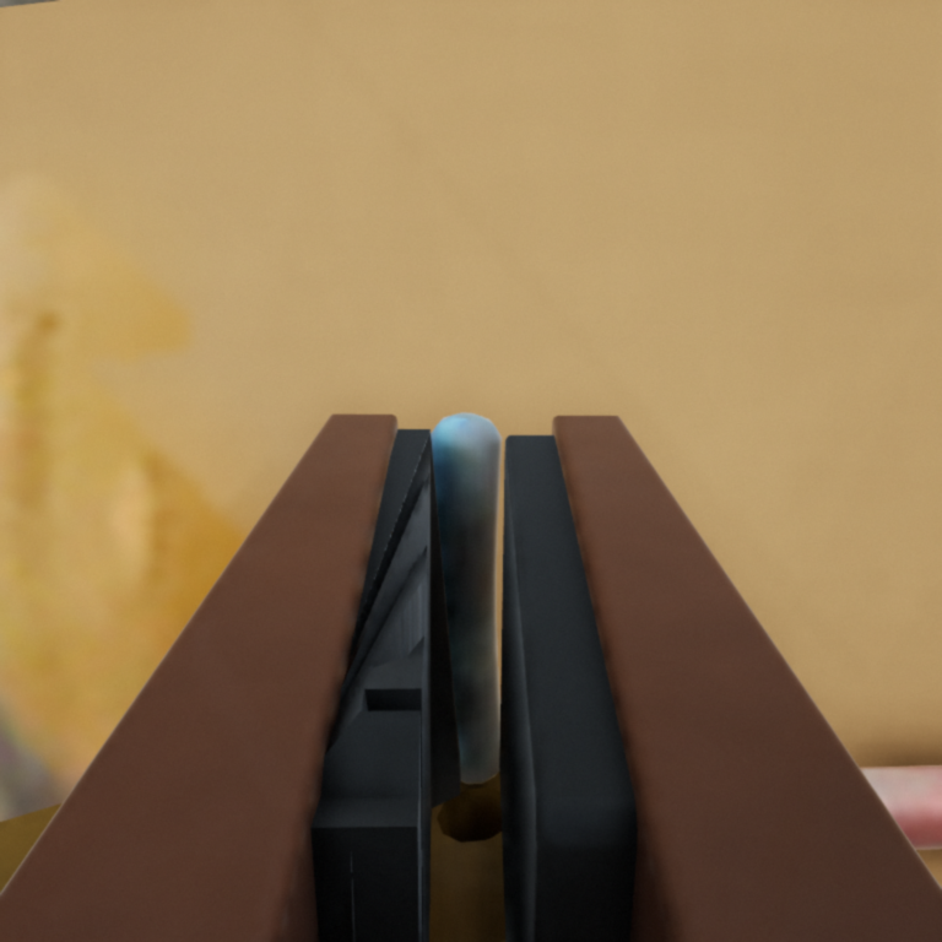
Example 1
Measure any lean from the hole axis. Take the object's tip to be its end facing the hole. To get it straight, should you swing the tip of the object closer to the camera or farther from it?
closer
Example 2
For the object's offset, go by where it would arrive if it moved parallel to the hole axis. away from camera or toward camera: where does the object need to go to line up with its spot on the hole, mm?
toward camera, 2.8 mm
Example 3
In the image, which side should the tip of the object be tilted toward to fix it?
Right
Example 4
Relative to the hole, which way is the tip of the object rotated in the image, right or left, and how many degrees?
Left, 6 degrees
